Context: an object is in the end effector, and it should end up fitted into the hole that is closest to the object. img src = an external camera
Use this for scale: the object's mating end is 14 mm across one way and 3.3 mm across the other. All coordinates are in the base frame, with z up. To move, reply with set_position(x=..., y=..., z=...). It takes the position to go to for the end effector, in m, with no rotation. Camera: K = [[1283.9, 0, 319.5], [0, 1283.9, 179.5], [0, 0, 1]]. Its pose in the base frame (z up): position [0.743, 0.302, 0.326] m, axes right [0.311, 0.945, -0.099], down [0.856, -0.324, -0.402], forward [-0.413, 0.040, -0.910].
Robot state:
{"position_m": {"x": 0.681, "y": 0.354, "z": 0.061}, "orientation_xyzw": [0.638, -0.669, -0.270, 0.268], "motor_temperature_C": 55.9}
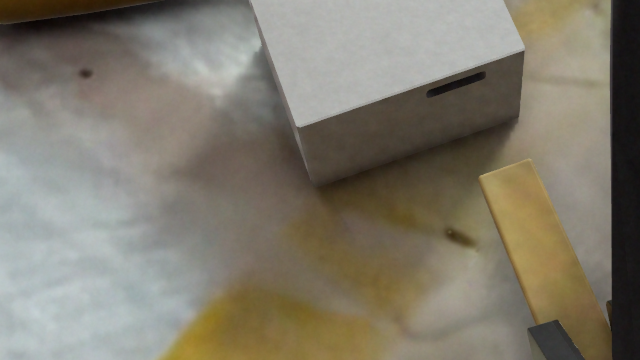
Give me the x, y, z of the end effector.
{"x": 0.681, "y": 0.354, "z": 0.061}
